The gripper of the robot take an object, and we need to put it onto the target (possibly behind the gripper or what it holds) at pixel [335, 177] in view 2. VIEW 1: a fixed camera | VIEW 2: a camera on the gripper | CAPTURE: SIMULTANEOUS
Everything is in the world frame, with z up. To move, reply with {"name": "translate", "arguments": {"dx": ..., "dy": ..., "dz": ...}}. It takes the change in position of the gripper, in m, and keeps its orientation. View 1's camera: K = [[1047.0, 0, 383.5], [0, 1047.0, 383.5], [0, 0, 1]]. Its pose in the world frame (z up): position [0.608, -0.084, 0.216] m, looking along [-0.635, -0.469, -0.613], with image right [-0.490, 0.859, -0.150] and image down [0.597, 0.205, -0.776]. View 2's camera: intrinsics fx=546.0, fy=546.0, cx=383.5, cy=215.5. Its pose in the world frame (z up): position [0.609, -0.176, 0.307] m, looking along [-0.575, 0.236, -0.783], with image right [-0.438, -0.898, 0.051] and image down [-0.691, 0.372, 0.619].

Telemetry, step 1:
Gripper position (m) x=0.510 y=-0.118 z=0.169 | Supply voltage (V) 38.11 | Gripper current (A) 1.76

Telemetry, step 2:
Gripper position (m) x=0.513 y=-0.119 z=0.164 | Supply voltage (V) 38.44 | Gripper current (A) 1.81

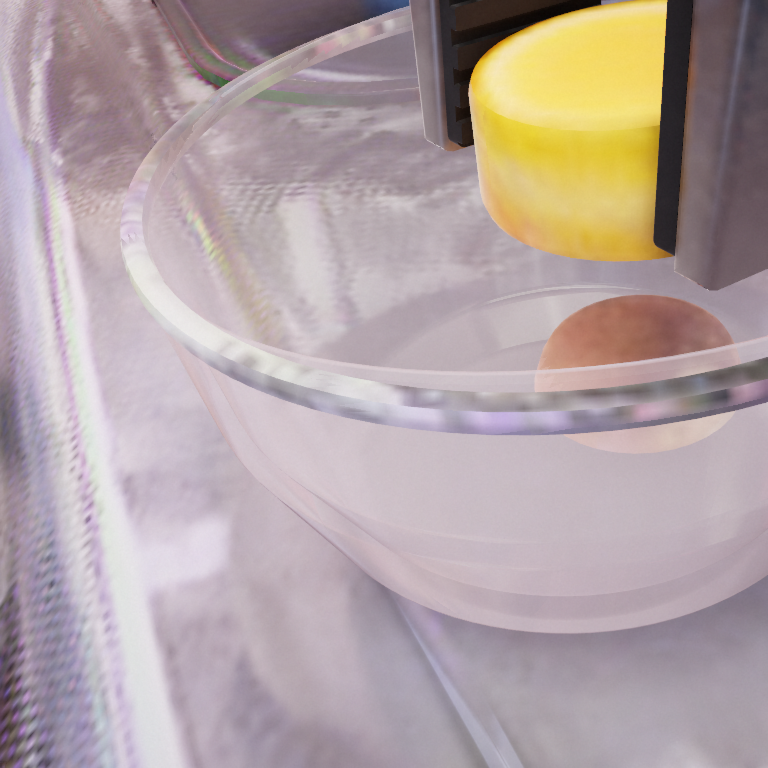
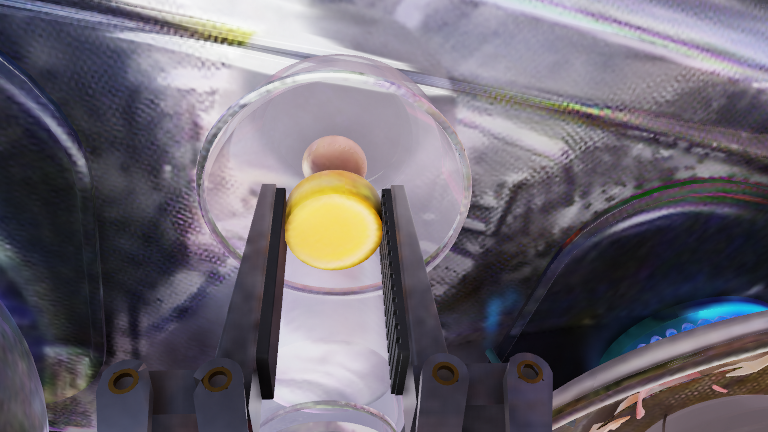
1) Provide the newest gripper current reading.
1.81 A
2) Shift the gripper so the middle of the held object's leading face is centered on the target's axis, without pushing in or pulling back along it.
{"name": "translate", "arguments": {"dx": 0.000, "dy": 0.000, "dz": 0.000}}
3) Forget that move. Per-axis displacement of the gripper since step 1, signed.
x=0.003 y=-0.001 z=-0.005
